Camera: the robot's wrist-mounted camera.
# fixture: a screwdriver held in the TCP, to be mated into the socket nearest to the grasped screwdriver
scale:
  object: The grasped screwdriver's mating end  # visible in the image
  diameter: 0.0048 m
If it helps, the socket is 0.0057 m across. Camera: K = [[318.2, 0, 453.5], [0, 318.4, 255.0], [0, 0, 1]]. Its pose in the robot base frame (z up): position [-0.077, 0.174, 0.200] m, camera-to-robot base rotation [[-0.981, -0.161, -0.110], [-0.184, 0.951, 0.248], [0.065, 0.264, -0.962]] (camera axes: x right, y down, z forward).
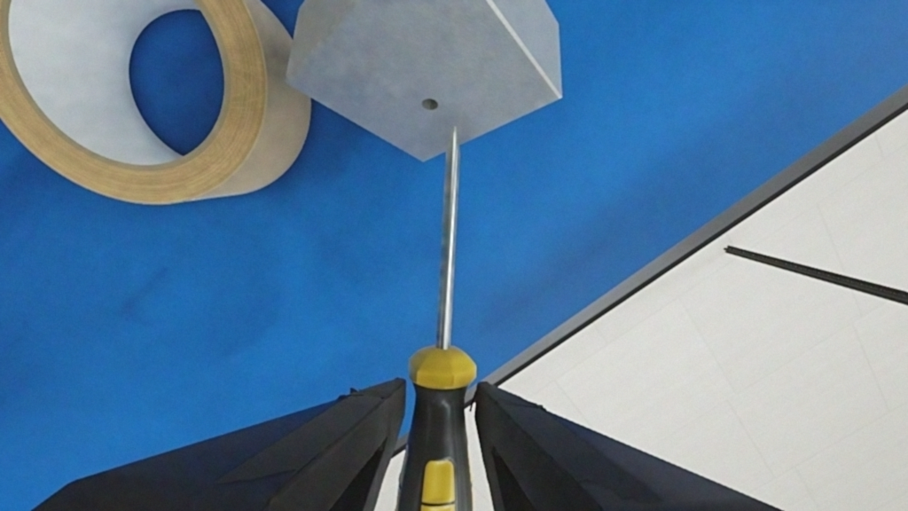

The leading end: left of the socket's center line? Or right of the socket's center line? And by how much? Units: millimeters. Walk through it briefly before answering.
Leading end at (454, 127), socket at (430, 104)
Gap along the axis ≈ 6.8 mm
Pushed straight in, it lands at (455, 110)
Its miss has a component of 25.5 px right
Scale that way ≈ 2.9 px/mm
Offset = 25.5 / 2.9 = 8.8 mm
So: Right, 8.8 mm
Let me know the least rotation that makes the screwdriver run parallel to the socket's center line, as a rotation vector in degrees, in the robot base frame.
[12, 1, 0]
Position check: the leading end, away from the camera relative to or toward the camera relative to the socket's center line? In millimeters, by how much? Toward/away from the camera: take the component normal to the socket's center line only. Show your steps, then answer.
Leading end at (454, 127), socket at (430, 104)
Gap along the axis ≈ 6.8 mm
Pushed straight in, it lands at (455, 110)
Its miss has a component of 3.6 px away from the camera
Scale that way ≈ 1.99 px/mm
Offset = 3.6 / 1.99 = 1.8 mm
So: Away, 1.8 mm
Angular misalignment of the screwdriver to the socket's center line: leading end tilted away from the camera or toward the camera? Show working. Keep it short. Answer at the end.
If it were straight, the screwdriver would be seen about 54° from end-on
It's seen about 66° from end-on
Its rear end leans 66 - 54 = 12° away from the camera, so its leading end points toward the camera
So: Toward
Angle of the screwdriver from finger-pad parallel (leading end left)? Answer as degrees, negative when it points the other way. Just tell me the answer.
0
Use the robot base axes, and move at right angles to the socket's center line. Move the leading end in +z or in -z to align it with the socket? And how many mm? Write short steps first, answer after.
Move right ≈ -8.8 mm, along [-0.99, -0.12, 0.02]
Move away from the camera ≈ -1.8 mm, along [-0.07, 0.48, -0.88]
z: -8.8 × 0.02 + -1.8 × -0.88 = 1.4 mm
So: +z, 1.4 mm
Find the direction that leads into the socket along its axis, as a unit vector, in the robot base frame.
[0.09, -0.87, -0.48]
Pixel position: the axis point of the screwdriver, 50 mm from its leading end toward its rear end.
(446, 272)
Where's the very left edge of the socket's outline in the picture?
(421, 103)
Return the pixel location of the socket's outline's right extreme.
(438, 105)
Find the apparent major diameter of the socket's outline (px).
17 px
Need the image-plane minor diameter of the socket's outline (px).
11 px
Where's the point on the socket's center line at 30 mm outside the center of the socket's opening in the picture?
(424, 185)
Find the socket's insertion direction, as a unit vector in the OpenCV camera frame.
[0.04, -0.97, 0.24]
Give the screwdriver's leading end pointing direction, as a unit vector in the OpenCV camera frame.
[0.06, -1.00, 0.03]
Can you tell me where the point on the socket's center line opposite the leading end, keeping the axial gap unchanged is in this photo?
(428, 121)
